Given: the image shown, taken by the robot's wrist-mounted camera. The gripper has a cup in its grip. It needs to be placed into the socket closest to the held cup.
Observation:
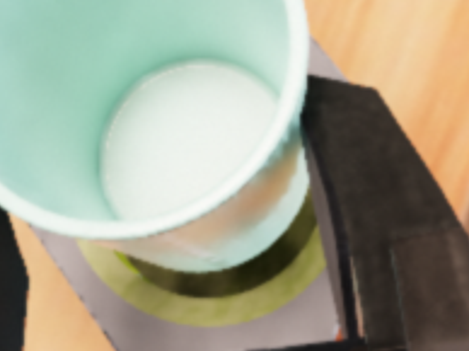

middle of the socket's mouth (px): x=205, y=176
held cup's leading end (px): x=199, y=160
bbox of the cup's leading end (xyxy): [92, 53, 311, 272]
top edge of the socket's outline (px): x=203, y=61
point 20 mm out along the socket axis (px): x=195, y=160
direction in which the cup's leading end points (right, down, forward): [0.23, 0.34, 0.91]
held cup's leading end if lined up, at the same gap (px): x=197, y=164
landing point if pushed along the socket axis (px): x=207, y=173
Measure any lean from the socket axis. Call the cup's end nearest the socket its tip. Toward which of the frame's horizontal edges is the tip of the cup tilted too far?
Toward the bottom edge
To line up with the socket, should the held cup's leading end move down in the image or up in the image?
down
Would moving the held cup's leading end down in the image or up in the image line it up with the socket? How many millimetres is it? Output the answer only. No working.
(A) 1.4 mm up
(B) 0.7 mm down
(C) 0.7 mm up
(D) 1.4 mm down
B
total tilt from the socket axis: 6 deg
